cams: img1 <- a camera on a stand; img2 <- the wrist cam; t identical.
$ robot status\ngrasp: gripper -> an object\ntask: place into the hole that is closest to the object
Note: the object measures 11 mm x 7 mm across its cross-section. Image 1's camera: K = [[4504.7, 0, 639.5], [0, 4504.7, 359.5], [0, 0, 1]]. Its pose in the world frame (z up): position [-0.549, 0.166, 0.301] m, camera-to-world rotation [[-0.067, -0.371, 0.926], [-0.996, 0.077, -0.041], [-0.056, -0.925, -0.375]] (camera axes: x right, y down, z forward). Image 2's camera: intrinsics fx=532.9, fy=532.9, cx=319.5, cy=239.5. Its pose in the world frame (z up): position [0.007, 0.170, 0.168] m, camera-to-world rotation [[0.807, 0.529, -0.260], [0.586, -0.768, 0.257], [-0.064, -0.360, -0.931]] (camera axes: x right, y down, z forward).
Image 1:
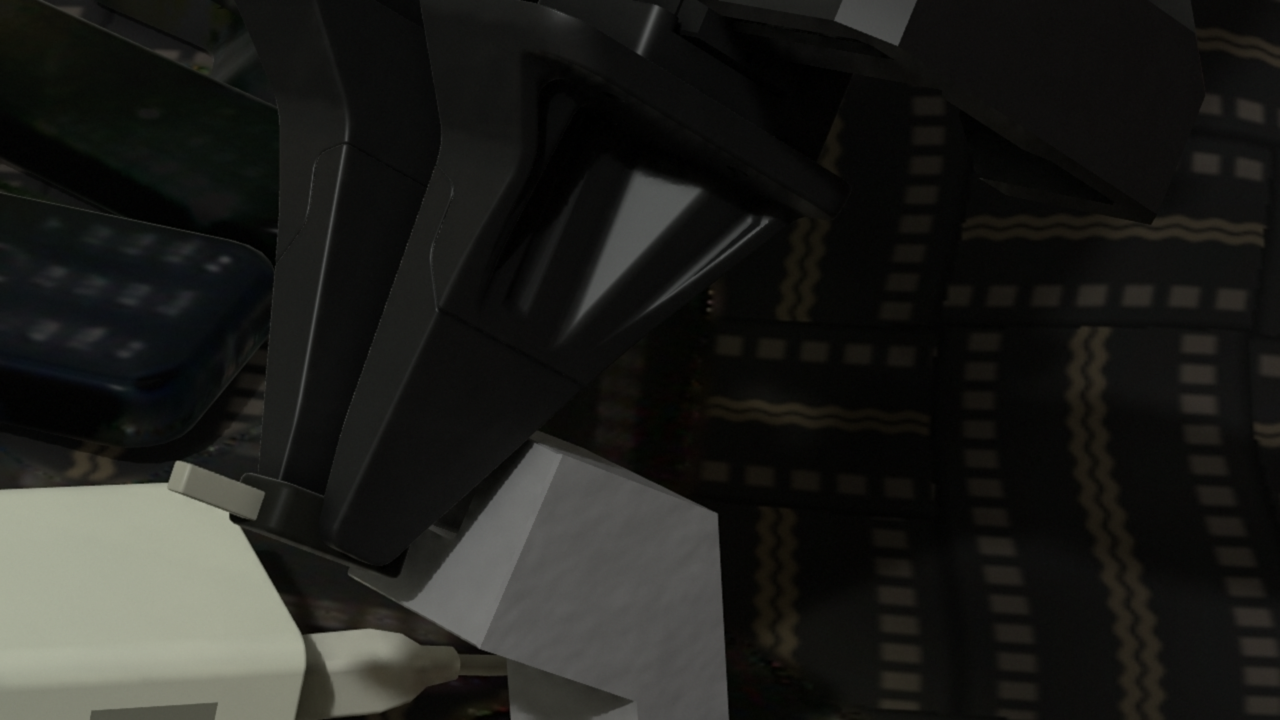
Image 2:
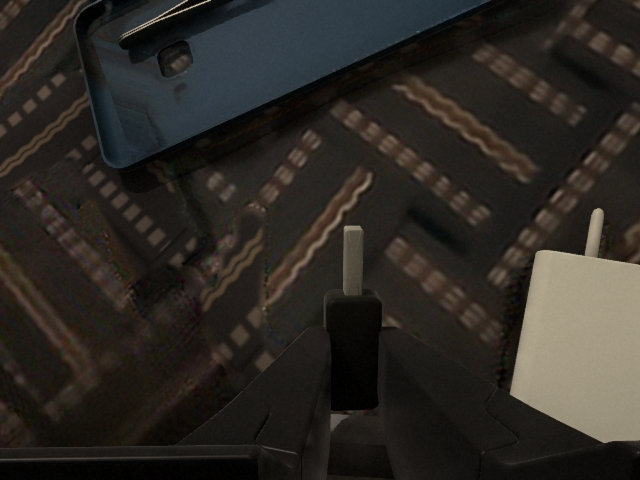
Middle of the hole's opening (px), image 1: [439, 491]
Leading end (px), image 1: [387, 551]
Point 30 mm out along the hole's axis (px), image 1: [271, 429]
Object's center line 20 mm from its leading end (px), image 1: [276, 509]
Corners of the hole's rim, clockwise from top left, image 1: [424, 440], [484, 471], [454, 542], [394, 510]
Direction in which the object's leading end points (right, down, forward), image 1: [0.69, 0.30, 0.66]
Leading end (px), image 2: [350, 403]
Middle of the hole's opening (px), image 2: [362, 459]
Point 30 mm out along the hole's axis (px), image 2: [366, 310]
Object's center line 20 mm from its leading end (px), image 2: [352, 312]
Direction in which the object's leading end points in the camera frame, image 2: [0.00, 0.97, 0.23]
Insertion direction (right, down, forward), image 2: [-0.01, 0.98, 0.21]
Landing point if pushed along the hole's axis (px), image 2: [350, 430]
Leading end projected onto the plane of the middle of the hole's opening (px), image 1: [421, 562]
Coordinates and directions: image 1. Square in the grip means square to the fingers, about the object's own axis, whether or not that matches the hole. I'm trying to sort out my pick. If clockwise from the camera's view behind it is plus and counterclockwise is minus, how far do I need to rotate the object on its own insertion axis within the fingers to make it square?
2°
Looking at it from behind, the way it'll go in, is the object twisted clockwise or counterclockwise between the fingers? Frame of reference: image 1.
counterclockwise
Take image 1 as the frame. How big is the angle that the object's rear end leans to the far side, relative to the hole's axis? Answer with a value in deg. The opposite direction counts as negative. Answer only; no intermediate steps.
0
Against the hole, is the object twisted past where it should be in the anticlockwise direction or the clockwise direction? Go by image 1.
anticlockwise
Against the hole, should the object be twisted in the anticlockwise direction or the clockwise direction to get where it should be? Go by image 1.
clockwise
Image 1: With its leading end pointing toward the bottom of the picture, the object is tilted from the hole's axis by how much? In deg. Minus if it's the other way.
1
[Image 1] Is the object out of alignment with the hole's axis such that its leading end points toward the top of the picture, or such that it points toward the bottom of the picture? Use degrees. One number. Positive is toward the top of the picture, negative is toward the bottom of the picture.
-1
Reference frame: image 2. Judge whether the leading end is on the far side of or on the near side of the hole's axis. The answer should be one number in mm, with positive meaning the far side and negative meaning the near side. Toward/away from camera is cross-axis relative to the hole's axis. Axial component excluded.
9.7
